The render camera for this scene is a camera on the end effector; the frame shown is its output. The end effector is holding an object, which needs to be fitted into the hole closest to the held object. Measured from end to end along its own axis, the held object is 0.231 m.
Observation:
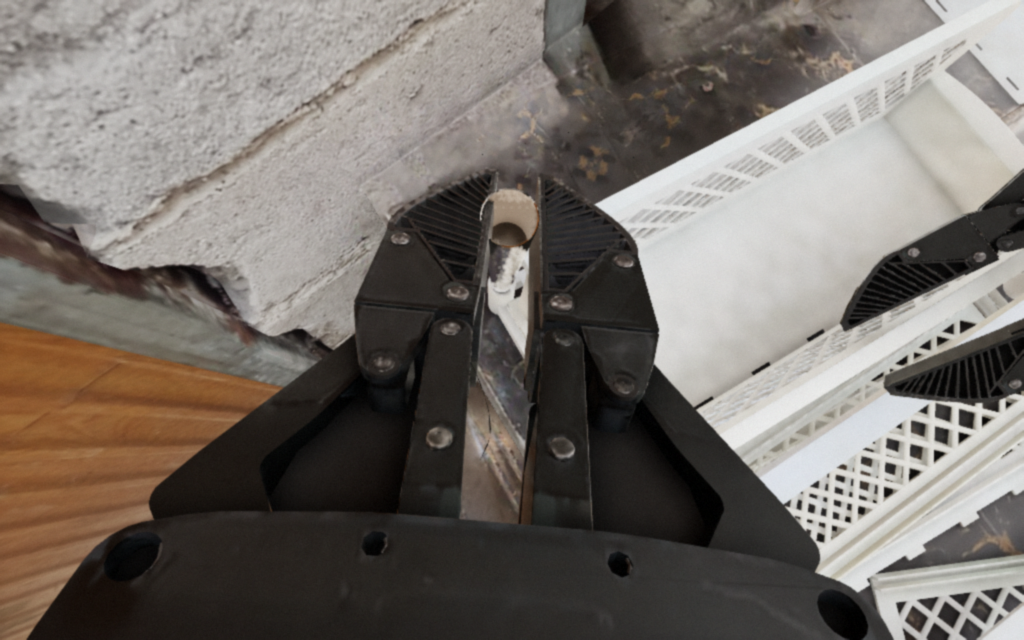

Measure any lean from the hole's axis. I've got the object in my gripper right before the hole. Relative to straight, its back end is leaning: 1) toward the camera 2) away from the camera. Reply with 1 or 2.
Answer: 1
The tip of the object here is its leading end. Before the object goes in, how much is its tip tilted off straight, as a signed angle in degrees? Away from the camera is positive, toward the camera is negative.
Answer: +14°
